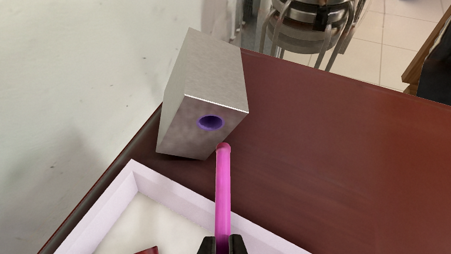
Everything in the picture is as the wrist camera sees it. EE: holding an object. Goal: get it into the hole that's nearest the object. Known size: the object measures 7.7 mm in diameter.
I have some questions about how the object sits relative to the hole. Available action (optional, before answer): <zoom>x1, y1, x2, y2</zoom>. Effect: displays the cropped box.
<zoom>170, 100, 270, 200</zoom>
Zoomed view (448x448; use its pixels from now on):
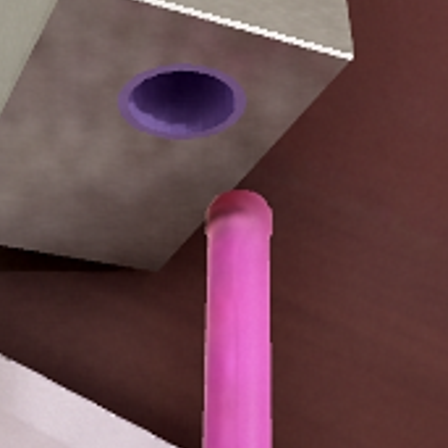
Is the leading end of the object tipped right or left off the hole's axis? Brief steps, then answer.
Leading end at (239, 201)
20 mm back along its center line: (237, 367)
If it were straight, that would be at (247, 361)
The difference has a component of 9.4 px left
At about 9.13 px/mm, that's 9.4 / 9.13 = 1.0 mm
Its tail end leans asin(1.0 / 20) = 3° that way, so its leading end points right
=> right
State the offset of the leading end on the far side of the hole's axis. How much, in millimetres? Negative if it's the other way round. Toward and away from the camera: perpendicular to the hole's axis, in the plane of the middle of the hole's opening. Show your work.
Leading end at (239, 201), hole at (182, 103)
Gap along the axis ≈ 12.8 mm
Pushed straight in, it lands at (234, 113)
Its miss has a component of 11.1 px to the far side
Scale that way ≈ 4.59 px/mm
Offset = 11.1 / 4.59 = 2.4 mm
=> 2.4
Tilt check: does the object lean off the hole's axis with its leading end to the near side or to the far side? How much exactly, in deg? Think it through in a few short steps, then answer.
Leading end at (239, 201)
20 mm back along its center line: (237, 367)
If it were straight, that would be at (247, 361)
The difference has a component of 5.7 px to the far side
At about 3.34 px/mm, that's 5.7 / 3.34 = 1.7 mm
Its tail end leans asin(1.7 / 20) = 5° that way, so its leading end points to the near side
=> 5° to the near side
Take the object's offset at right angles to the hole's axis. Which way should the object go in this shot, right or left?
It should go left.
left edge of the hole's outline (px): (127, 105)
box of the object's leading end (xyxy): [206, 186, 271, 214]
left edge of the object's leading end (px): (206, 200)
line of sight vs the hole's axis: 55°
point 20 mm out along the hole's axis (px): (184, 247)
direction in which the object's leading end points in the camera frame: [0.00, -0.87, 0.49]
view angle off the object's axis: 65°
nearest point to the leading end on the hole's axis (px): (183, 192)
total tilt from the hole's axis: 6°
